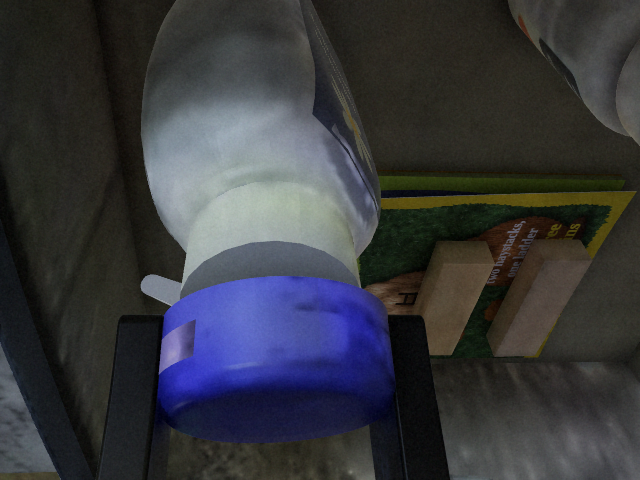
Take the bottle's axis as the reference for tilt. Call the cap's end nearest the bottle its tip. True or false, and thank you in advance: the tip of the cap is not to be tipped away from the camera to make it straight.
False
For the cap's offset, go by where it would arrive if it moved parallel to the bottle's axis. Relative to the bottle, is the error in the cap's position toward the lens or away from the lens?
Toward the lens
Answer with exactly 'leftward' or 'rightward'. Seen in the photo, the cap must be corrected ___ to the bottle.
leftward
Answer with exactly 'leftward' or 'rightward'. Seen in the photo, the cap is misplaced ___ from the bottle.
rightward
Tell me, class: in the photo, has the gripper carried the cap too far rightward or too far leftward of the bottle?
It has carried it too far rightward.
